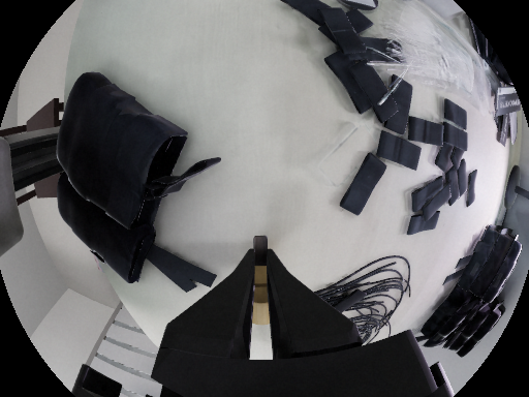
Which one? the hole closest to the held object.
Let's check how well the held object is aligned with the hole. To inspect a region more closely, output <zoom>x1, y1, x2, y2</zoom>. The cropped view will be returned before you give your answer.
<zoom>210, 190, 320, 300</zoom>
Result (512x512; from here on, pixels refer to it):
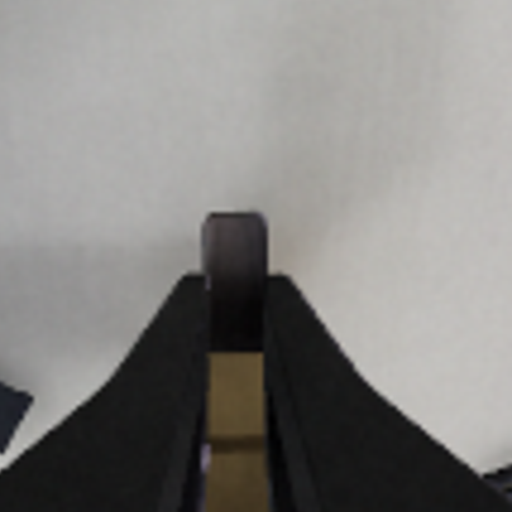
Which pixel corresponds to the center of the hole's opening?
(239, 444)
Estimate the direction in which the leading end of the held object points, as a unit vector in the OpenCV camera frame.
[0.01, 0.99, 0.14]
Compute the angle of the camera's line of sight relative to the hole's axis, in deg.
43.0
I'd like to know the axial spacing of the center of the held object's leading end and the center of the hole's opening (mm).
22.0
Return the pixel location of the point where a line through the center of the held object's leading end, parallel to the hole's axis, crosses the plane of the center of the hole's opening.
(238, 458)
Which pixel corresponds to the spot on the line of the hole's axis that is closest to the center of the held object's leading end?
(236, 337)
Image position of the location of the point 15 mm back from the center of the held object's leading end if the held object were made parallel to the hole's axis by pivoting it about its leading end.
(233, 262)
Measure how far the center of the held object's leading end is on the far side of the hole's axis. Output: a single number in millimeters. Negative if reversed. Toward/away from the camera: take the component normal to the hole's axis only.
-3.0
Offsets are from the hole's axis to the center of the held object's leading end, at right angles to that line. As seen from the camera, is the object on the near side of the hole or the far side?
near
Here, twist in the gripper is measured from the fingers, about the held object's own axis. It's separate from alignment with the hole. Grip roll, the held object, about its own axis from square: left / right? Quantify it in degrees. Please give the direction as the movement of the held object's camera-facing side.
2.2° left
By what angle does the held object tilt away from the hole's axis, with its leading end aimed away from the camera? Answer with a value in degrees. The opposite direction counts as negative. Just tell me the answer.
-12.4
